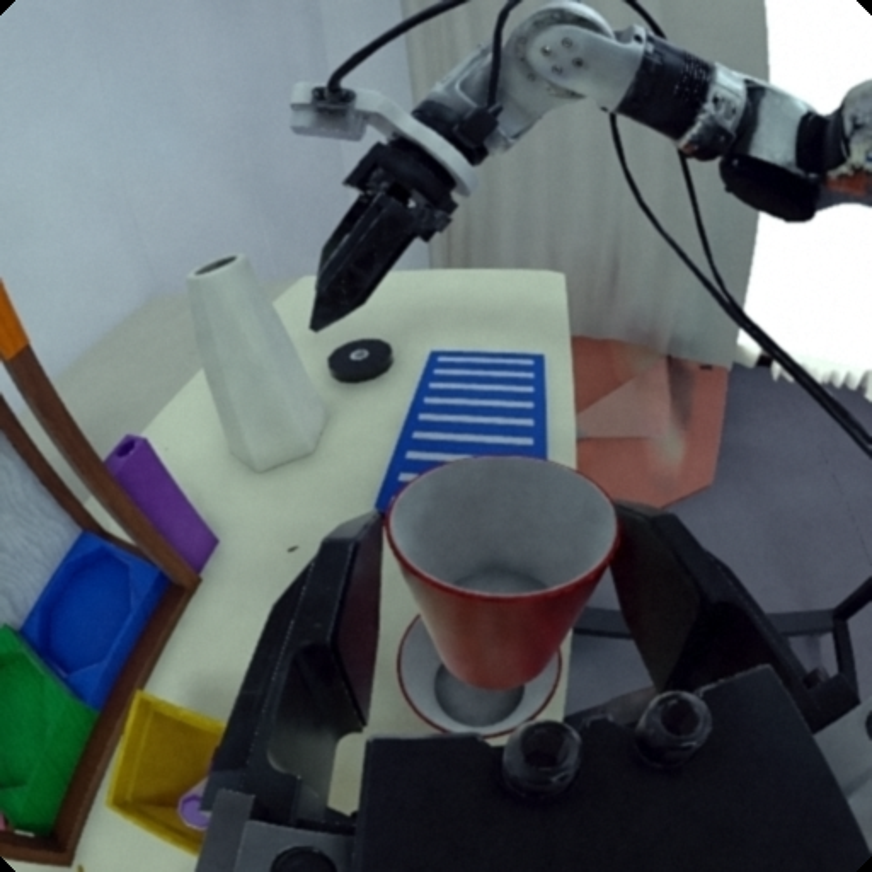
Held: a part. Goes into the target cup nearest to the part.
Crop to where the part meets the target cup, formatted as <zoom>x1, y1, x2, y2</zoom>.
<zoom>270, 410, 670, 810</zoom>
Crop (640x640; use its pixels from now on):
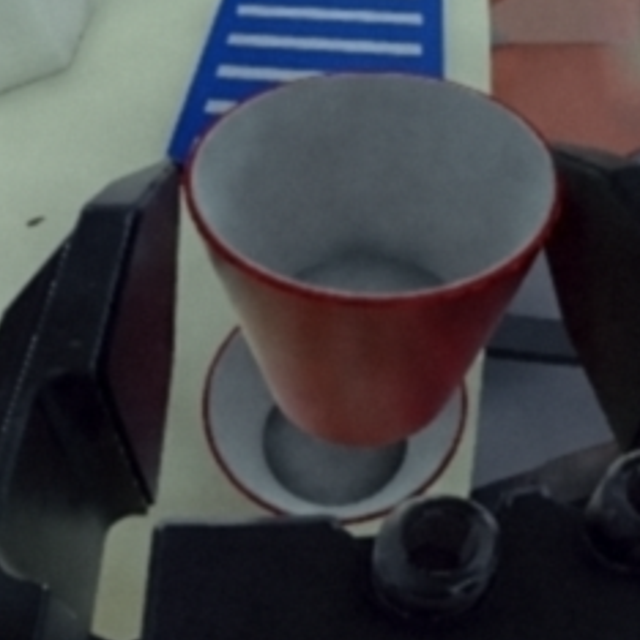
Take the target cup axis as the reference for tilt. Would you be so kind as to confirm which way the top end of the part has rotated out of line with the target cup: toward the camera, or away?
Away
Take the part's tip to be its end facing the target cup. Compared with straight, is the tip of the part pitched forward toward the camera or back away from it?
The tip is pitched forward toward the camera.
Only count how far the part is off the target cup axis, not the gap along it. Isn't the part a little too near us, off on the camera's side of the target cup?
No
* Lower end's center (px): (362,369)
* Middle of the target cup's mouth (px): (334,398)
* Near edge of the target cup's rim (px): (326,518)
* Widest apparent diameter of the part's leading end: 188 px
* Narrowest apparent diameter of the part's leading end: 146 px
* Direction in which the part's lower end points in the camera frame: [0.06, 0.90, 0.44]
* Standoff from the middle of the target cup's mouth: 11 mm
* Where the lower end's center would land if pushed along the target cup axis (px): (361,386)
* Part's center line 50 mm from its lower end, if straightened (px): (374,239)
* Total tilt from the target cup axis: 16°
